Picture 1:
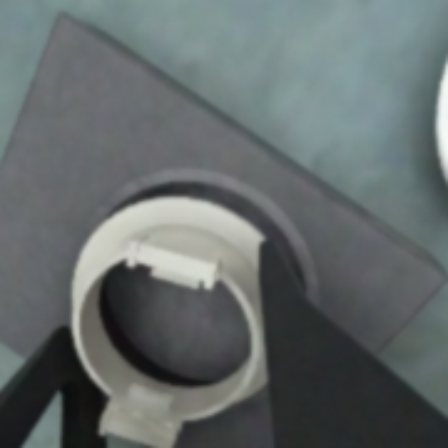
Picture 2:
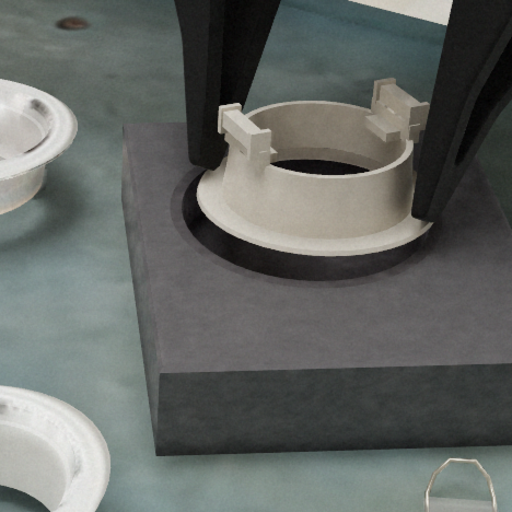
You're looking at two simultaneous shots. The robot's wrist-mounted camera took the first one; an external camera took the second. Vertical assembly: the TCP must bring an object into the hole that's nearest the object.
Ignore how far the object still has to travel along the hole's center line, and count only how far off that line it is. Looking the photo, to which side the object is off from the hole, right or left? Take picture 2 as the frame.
Right
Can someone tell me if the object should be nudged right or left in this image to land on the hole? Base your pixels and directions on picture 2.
It should be nudged left.
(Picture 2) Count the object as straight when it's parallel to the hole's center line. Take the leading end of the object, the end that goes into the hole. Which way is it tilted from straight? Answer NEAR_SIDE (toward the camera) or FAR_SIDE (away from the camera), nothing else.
NEAR_SIDE
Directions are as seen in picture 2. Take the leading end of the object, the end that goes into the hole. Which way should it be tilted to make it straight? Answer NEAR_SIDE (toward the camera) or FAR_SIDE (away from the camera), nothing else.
FAR_SIDE
